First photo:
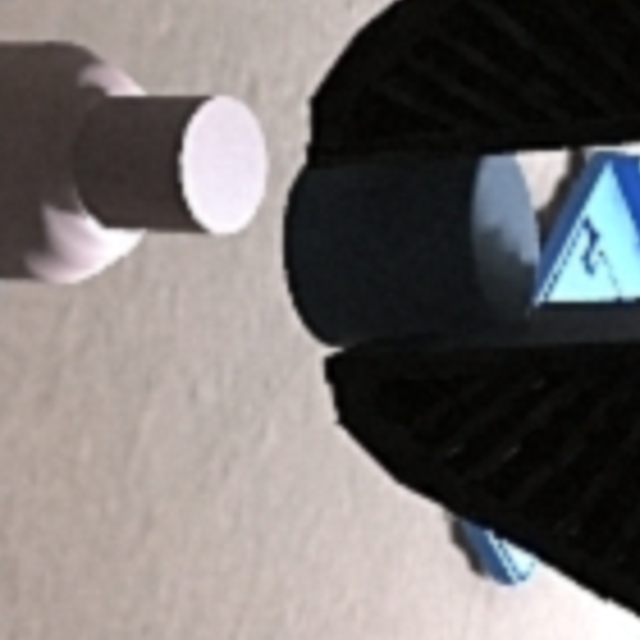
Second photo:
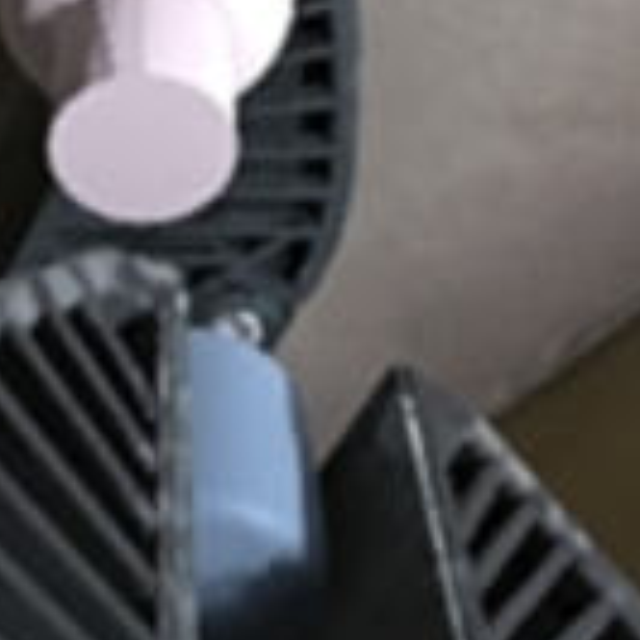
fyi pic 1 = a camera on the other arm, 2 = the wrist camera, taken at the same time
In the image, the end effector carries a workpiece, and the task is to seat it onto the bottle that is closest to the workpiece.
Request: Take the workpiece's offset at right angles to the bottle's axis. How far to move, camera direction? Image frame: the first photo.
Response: 6 mm away from the camera.

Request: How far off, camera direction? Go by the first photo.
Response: 6 mm too close to the camera.

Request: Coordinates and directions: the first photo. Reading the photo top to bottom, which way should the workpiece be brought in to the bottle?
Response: Toward the top

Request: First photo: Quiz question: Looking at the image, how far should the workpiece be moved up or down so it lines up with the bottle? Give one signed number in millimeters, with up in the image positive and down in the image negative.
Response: +7 mm

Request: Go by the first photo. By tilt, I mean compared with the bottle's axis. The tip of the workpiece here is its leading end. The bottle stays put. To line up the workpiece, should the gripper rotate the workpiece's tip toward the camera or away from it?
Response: Rotate the tip 8° away from the camera.

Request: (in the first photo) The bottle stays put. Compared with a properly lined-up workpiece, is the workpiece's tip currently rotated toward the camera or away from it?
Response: The tip is rotated 8° toward the camera.
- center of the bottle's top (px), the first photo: (225, 165)
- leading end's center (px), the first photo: (324, 251)
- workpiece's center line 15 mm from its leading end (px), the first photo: (506, 239)
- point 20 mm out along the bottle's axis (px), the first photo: (432, 168)
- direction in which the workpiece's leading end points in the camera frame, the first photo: [-0.96, 0.05, 0.28]
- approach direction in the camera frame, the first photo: [-0.91, -0.03, 0.41]
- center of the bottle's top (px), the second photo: (142, 151)
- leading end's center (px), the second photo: (178, 427)
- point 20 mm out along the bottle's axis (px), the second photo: (139, 392)
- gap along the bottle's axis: 14 mm
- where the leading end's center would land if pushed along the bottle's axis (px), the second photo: (176, 260)
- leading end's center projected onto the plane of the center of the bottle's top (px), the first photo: (174, 246)
